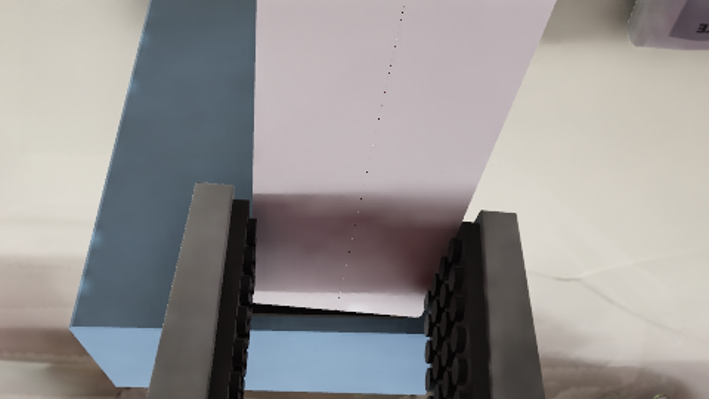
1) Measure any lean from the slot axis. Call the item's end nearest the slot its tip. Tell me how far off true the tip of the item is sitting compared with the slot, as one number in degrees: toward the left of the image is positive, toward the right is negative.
9°
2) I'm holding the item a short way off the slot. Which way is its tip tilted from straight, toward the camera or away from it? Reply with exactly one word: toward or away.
toward
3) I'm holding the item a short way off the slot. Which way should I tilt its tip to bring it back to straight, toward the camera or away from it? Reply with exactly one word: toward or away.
away
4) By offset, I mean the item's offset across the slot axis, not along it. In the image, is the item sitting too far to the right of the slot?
Yes
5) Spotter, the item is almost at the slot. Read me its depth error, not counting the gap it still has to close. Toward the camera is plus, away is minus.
+6.1 mm
